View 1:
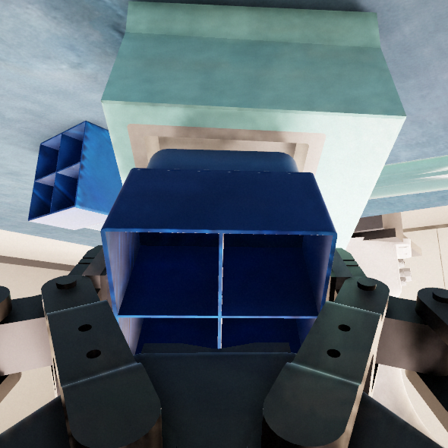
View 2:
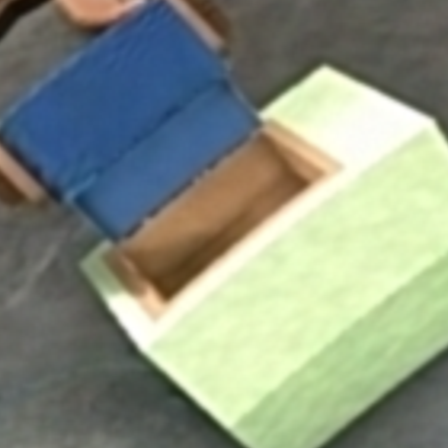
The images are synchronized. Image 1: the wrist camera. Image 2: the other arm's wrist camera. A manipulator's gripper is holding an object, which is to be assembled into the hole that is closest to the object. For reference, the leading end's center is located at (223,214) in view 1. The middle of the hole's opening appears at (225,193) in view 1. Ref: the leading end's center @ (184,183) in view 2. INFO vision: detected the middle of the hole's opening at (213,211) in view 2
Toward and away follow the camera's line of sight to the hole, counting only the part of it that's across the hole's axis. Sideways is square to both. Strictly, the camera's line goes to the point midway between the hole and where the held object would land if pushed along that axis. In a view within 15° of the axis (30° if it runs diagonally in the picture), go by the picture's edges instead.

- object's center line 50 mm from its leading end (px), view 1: (220,295)
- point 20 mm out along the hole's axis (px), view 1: (224,228)
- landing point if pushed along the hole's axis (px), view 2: (209,210)
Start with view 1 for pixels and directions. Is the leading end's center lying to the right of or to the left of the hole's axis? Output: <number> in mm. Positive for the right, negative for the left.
-1
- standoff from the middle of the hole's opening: 15 mm
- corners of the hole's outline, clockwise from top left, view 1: (143,135), (309,143), (287,236), (160,231)
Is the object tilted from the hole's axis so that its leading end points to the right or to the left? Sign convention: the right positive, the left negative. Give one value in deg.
-0.5
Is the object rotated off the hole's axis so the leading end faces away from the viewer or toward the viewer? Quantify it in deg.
away, 21.4°
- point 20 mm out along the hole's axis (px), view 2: (180,175)
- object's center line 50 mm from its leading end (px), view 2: (92,86)
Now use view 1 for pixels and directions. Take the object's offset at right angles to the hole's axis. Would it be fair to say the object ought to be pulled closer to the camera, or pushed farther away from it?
pushed
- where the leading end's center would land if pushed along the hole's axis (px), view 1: (224,188)
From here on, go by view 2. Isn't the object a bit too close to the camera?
No
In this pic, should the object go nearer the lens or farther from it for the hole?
Nearer
